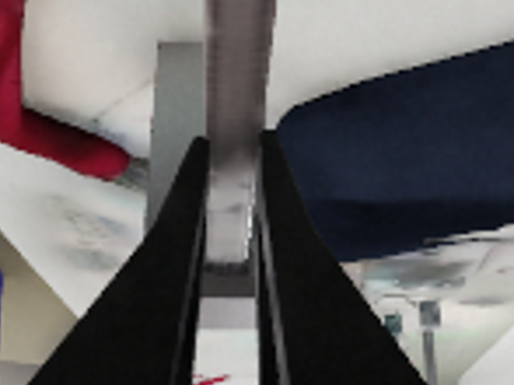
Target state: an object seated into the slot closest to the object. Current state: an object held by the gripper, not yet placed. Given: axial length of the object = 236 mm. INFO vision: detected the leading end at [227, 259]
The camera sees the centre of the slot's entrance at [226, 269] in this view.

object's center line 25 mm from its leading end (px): [228, 228]
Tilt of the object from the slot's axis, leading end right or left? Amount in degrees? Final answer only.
1° left
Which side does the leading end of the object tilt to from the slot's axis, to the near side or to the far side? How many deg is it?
1° to the far side
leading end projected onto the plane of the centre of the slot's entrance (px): [227, 262]
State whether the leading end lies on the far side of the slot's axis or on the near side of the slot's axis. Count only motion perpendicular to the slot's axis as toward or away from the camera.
far side
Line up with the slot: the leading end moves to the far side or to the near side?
near side
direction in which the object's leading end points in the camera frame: [-0.09, 0.59, 0.80]
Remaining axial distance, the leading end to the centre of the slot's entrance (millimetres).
Can't tell exactly at this size: roughly 0 to 21 mm. A closer look would settle it.
